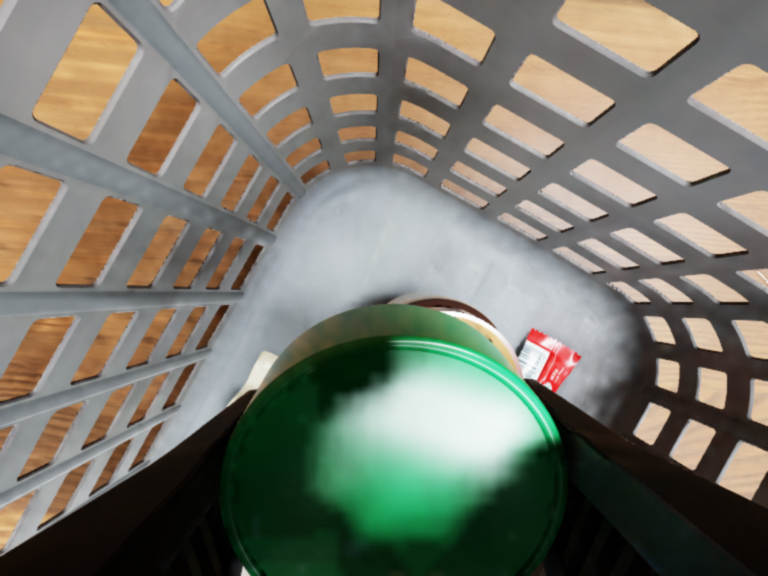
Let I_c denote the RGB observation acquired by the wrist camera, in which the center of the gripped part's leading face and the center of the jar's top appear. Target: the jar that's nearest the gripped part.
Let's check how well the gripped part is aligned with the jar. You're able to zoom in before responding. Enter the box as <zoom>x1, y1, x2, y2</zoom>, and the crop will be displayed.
<zoom>100, 166, 510, 576</zoom>
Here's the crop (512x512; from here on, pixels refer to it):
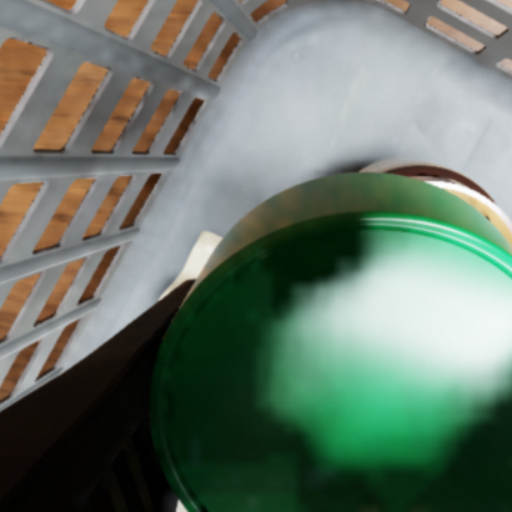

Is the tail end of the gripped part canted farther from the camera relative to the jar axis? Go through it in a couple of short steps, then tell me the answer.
If it were straight, the gripped part would be seen about 25° from end-on
It's seen about 35° from end-on
Its tail end leans 35 - 25 = 10° farther from the camera, so its leading end points closer to the camera
Final answer: yes

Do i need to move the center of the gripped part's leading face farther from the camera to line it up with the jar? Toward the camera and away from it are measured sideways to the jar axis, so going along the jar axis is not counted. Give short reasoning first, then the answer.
Leading end at [363, 337], jar at [430, 280]
Gap along the axis ≈ 44.4 mm
Pushed straight on, it lands at [357, 270]
Its miss has a component of 33.6 px closer to the camera
Scale that way ≈ 3.34 px/mm
Offset = 33.6 / 3.34 = 10.1 mm
Final answer: yes
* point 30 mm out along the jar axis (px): [455, 322]
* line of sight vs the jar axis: 21°
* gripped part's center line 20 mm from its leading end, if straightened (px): [368, 396]
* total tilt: 10°
